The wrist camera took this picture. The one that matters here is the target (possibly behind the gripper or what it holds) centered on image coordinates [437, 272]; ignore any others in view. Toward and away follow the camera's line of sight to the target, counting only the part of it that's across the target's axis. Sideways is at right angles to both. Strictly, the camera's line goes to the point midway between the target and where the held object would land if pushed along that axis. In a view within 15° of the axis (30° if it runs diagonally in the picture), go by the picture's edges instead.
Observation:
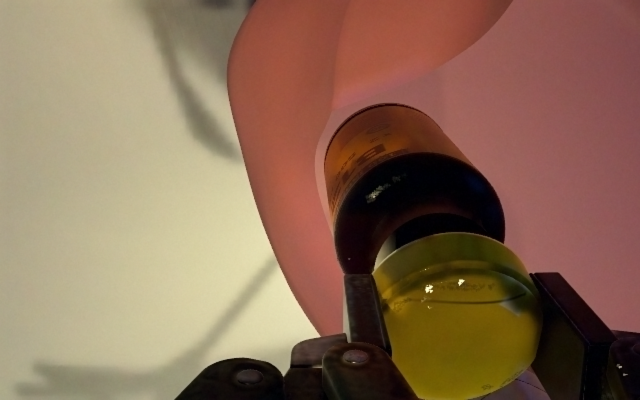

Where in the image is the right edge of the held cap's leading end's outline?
[527, 271]
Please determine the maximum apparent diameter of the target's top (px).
129 px
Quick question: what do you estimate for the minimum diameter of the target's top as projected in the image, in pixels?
115 px
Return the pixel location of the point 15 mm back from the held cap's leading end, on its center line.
[458, 345]
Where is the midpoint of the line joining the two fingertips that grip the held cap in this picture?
[446, 310]
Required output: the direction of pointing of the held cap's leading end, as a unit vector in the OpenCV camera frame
[-0.04, -0.55, 0.83]
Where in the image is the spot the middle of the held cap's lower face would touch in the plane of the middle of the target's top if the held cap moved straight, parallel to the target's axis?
[438, 283]
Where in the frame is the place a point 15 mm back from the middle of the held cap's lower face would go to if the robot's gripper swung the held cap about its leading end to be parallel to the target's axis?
[459, 330]
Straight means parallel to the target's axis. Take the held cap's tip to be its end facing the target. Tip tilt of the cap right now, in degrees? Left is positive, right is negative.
-6°
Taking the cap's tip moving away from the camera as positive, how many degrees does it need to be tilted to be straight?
14°
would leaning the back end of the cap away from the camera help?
no
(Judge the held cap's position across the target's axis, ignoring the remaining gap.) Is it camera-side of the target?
No.
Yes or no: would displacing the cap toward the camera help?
Yes
